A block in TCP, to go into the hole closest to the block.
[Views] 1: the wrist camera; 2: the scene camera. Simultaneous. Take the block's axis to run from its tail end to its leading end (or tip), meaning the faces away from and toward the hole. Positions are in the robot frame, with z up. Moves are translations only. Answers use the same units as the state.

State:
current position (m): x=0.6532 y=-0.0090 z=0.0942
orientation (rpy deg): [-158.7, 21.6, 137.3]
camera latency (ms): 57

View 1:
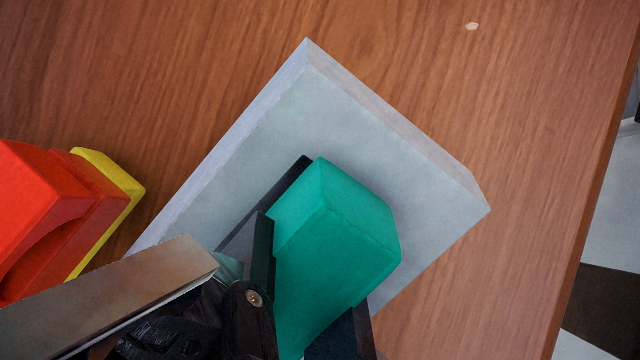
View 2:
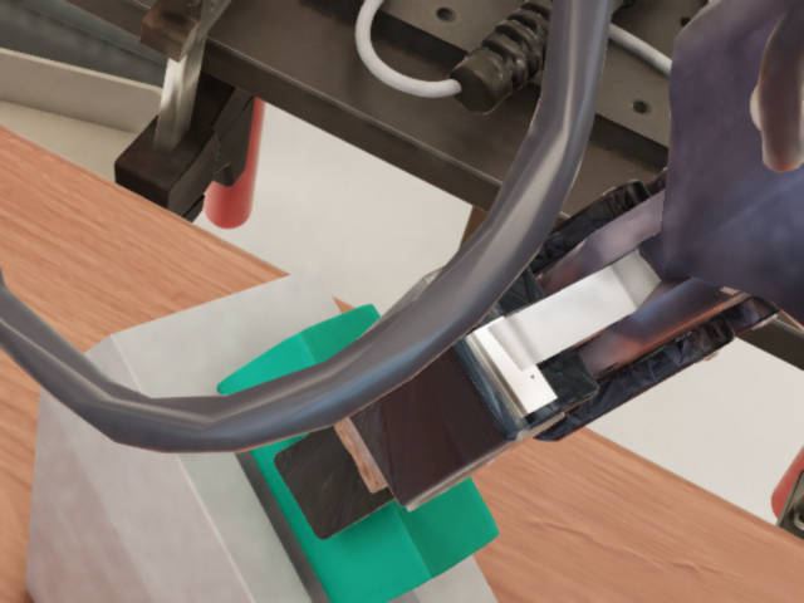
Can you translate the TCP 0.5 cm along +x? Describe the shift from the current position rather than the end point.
x=0.0050 y=0.0000 z=0.0000

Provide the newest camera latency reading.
57 ms
